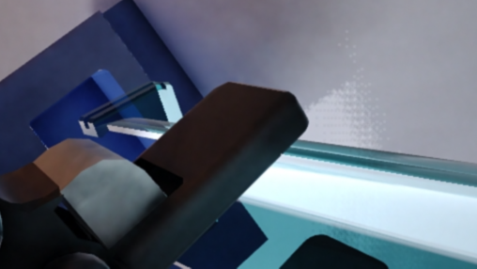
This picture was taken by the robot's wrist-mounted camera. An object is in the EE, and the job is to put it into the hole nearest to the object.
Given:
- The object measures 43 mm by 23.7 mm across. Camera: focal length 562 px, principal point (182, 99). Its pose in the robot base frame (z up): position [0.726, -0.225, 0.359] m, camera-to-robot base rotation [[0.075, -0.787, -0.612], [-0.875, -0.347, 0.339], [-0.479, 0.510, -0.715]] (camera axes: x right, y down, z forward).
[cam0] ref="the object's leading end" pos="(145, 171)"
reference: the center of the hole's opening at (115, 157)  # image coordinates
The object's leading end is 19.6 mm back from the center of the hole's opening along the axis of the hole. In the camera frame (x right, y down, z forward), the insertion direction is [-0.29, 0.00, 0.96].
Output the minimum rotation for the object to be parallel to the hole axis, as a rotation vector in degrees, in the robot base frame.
[-15, -5, 11]

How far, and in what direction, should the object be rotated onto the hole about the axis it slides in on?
13 degrees counterclockwise

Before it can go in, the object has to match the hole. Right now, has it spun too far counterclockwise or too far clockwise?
clockwise

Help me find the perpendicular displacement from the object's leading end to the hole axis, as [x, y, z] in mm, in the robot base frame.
[2.0, 3.9, 2.0]

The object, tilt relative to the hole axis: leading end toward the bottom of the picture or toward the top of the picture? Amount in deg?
3° up

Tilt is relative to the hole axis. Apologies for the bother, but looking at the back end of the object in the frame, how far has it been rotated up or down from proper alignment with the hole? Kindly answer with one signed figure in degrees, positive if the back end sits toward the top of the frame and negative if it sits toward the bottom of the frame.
-3°

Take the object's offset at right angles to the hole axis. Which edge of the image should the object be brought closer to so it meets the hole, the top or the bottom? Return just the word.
top

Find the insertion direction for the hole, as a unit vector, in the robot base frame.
[-0.61, 0.58, -0.54]
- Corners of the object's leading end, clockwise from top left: (77, 117), (153, 78), (203, 217), (137, 264)
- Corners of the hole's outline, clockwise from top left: (27, 123), (104, 65), (196, 188), (126, 248)
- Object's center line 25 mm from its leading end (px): (203, 187)
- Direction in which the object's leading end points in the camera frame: [-0.58, -0.04, 0.81]
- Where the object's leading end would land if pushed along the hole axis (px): (130, 163)
